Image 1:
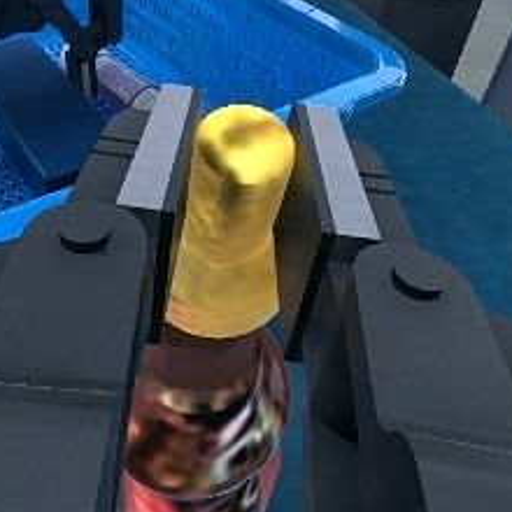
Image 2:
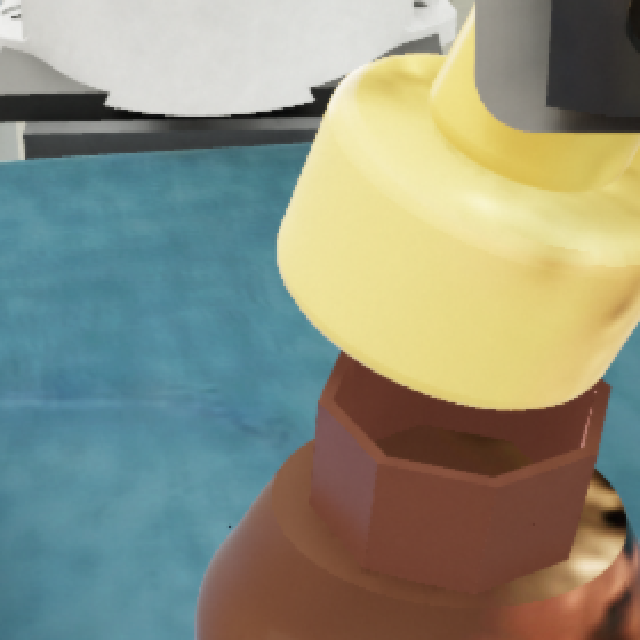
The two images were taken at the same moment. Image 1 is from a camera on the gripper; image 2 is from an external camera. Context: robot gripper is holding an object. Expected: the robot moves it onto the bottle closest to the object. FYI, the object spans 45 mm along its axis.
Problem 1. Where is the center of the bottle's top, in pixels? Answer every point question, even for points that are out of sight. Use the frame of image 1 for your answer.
(197, 299)
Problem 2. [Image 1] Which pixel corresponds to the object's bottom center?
(214, 260)
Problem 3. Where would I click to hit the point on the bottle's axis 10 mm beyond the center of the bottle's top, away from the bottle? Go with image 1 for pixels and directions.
(199, 270)
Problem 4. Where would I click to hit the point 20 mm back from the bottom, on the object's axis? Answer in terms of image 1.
(226, 218)
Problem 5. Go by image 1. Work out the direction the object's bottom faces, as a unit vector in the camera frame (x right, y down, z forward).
[-0.10, 0.55, 0.83]
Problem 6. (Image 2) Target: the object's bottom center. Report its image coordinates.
(436, 302)
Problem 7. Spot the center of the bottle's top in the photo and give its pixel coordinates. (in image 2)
(465, 394)
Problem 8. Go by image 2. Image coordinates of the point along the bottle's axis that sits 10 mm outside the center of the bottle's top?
(480, 312)
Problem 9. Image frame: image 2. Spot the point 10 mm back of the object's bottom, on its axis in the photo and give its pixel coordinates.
(479, 219)
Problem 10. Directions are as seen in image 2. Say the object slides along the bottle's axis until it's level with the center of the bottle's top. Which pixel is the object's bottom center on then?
(426, 368)
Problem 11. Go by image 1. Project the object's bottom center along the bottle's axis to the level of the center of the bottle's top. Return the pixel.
(212, 283)
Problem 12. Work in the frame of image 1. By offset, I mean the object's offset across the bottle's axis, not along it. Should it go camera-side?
Yes.
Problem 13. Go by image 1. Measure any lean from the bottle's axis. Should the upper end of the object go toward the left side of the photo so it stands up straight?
Yes
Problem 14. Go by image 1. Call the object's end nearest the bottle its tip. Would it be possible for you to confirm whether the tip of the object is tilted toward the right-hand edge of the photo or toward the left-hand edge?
It is tilted toward the left-hand edge.
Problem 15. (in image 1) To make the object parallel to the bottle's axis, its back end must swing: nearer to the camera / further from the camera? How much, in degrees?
16.3° further
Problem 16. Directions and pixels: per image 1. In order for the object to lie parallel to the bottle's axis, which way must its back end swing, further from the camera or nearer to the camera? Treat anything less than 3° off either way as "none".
further
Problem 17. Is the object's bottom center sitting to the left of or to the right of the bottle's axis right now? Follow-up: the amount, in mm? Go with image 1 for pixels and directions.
3 mm right
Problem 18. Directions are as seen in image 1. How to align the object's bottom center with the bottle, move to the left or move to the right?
left
